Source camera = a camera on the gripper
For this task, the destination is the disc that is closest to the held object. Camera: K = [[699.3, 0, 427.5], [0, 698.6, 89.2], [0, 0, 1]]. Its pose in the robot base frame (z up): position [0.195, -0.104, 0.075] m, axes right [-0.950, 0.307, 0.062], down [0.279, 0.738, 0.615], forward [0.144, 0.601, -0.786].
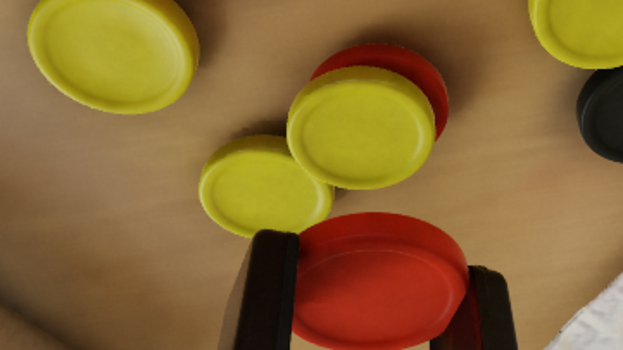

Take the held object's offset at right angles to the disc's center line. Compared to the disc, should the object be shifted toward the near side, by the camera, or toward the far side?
Toward the far side, 5.5 mm.
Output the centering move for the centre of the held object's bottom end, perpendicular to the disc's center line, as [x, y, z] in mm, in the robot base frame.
[4.0, 4.3, 0.0]
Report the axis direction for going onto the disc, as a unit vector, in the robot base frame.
[0.00, 0.00, -1.00]
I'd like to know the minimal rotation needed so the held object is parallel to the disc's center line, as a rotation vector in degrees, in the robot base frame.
[1, 0, 0]
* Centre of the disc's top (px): [361, 139]
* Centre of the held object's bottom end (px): [371, 272]
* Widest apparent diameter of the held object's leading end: 194 px
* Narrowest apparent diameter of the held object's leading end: 118 px
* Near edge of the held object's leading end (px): [372, 208]
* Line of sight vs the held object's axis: 54 degrees
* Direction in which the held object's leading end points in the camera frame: [-0.07, -0.63, 0.77]
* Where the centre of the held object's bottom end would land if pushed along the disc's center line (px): [371, 120]
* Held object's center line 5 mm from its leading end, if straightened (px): [371, 298]
